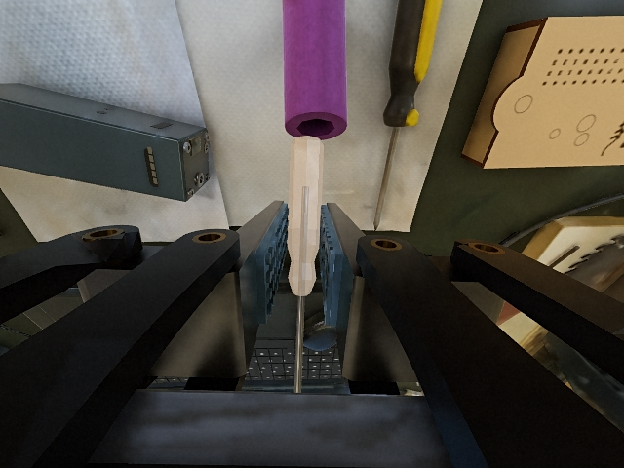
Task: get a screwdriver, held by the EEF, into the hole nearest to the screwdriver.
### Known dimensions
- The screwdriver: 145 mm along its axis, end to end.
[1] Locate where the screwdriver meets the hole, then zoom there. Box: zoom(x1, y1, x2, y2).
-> zoom(230, 110, 390, 270)
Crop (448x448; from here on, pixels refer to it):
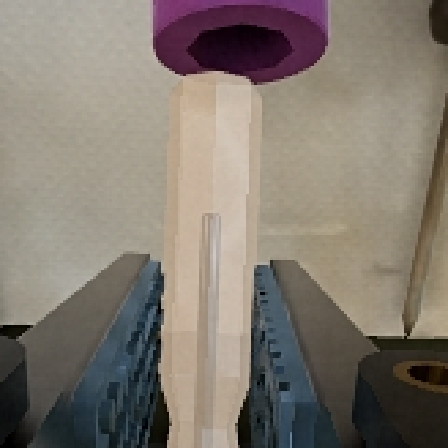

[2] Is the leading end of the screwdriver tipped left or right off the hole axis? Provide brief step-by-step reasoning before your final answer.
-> Leading end at [216, 87]
50 mm back along its center line: [205, 377]
If it were straight, that would be at [221, 376]
The difference has a component of 16.6 px left
At about 5.79 px/mm, that's 16.6 / 5.79 = 2.9 mm
Its back end leans asin(2.9 / 50) = 3° that way, so its leading end points right
So: right

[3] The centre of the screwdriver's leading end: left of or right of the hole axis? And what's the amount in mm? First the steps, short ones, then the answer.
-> Leading end at [216, 87], hole at [240, 50]
Gap along the axis ≈ 5.2 mm
Pushed straight in, it lands at [216, 57]
Its miss has a component of 24.3 px left
Scale that way ≈ 5.86 px/mm
Offset = 24.3 / 5.86 = 4.1 mm
So: left, 4.1 mm

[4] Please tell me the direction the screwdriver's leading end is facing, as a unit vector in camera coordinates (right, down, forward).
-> [0.04, -1.00, 0.01]

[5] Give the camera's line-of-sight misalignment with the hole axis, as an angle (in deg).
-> 65°
